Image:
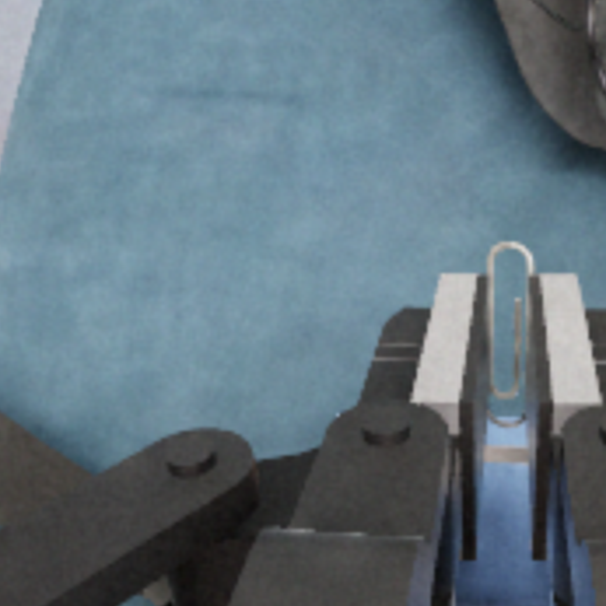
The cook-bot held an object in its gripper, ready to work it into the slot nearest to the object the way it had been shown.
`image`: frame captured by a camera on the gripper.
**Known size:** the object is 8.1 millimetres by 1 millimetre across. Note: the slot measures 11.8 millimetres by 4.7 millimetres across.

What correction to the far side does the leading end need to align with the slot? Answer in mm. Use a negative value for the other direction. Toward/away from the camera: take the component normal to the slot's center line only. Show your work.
Leading end at [504, 427], slot at [500, 454]
Gap along the axis ≈ 9.9 mm
Pushed straight in, it lands at [503, 480]
Its miss has a component of 26.1 px to the near side
Scale that way ≈ 3.29 px/mm
Offset = 26.1 / 3.29 = 7.9 mm
So: 7.9
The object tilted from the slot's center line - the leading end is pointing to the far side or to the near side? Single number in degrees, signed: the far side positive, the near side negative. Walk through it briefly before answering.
If it were straight, the object would be seen about 60° from end-on
It's seen about 60° from end-on
Its back end leans 60 - 60 = 0°
So: 0
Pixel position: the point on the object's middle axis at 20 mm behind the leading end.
[507, 307]
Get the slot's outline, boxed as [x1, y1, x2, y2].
[464, 445, 534, 463]
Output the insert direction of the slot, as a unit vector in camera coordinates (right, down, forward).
[-0.01, 0.90, 0.44]
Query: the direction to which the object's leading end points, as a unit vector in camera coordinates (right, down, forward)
[-0.01, 0.90, 0.43]
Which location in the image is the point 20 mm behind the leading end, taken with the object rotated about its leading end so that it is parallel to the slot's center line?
[507, 308]
